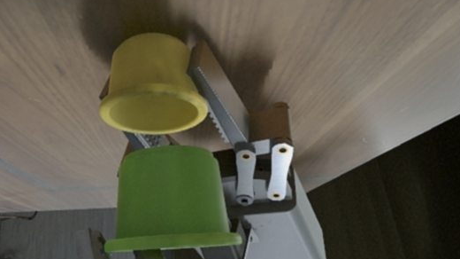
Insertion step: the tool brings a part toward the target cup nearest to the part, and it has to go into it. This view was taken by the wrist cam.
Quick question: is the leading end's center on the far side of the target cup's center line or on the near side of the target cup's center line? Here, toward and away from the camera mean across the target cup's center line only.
near side

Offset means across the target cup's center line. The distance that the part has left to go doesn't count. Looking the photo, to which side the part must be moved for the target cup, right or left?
Left

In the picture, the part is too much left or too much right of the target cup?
Too much right

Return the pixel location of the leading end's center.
(168, 158)

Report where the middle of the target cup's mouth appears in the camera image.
(153, 115)

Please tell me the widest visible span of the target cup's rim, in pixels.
89

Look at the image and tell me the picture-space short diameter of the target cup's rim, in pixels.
35

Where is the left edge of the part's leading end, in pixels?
(123, 160)

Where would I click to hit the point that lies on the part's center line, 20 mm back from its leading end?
(171, 208)

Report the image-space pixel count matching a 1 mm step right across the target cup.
2.0

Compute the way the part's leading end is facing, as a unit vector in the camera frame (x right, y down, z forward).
[-0.06, -0.93, 0.36]

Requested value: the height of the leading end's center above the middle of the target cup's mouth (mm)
29.9

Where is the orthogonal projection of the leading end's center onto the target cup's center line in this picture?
(155, 173)

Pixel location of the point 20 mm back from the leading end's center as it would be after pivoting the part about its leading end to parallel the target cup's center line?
(170, 208)

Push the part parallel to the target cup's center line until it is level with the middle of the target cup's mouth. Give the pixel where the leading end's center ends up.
(165, 92)
